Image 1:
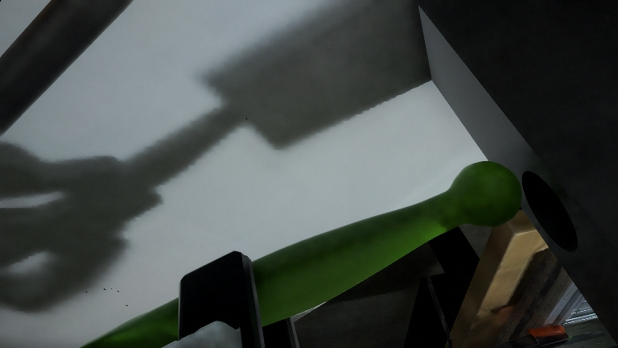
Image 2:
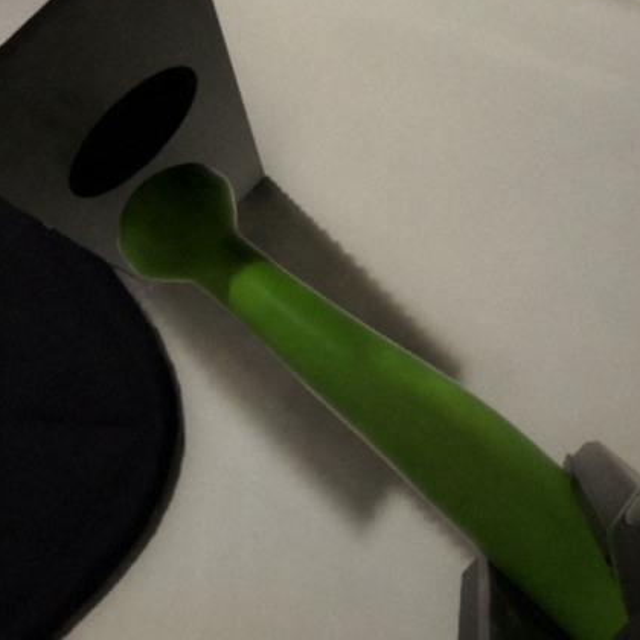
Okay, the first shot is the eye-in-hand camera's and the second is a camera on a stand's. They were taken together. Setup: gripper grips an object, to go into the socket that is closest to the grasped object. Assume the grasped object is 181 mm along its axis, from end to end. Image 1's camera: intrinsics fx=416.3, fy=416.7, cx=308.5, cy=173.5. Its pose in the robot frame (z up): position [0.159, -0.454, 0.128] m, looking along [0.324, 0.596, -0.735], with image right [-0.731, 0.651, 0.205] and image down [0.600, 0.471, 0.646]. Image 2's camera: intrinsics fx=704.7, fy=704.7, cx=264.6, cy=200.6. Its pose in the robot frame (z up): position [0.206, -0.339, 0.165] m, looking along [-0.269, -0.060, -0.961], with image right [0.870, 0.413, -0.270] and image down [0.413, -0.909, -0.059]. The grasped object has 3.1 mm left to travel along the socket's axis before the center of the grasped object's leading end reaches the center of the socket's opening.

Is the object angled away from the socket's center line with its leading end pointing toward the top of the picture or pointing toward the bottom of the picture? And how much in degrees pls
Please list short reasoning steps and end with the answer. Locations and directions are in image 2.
Leading end at (139, 187)
50 mm back along its center line: (373, 404)
If it were straight, that would be at (373, 406)
The difference has a component of 0.3 px toward the top of the picture
At about 6.81 px/mm, that's 0.3 / 6.81 = 0.0 mm
Its back end leans asin(0.0 / 50) = 0° that way
Final answer: 0°

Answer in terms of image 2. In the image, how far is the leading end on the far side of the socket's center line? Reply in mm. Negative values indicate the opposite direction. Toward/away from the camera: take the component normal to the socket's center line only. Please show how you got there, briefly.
Image 2: leading end at (139, 187), socket at (136, 133)
Image 1: leading end at (518, 181), socket at (547, 211)
Let g be the gap along the axis, d the offset away from image 2's camera, and s the offset downward in image 2
s ≈ 6.0 mm
In image 2 it looks 6.2 mm out along the axis: 0.9 g + 0.43 d - 0.01 s = 6.2
In image 1 it looks -9.7 mm across the axis (down is positive): -0.95 d - 0.3 s = -9.7
Solving: g = 3.0 mm, d = 8.3 mm
Final answer: +8.3

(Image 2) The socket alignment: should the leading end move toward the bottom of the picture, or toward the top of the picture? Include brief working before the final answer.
Leading end at (139, 187), socket at (136, 133)
Gap along the axis ≈ 3.1 mm
Pushed straight in, it lands at (126, 175)
Its miss has a component of 37.6 px toward the bottom of the picture
Scale that way ≈ 6.32 px/mm
Offset = 37.6 / 6.32 = 5.9 mm
Final answer: Up

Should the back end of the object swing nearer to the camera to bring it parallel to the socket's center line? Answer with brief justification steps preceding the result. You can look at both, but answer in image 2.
If it were straight, the object would be seen about 68° from end-on
It's seen about 71° from end-on
Its back end leans 71 - 68 = 3° further from the camera, so its leading end points nearer to the camera
Final answer: Yes
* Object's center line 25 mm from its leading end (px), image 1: (428, 218)
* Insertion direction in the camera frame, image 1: [0.88, -0.45, -0.15]
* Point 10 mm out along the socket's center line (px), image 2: (181, 174)
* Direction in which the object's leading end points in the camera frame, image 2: [-0.73, -0.65, 0.19]
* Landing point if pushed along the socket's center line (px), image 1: (529, 176)
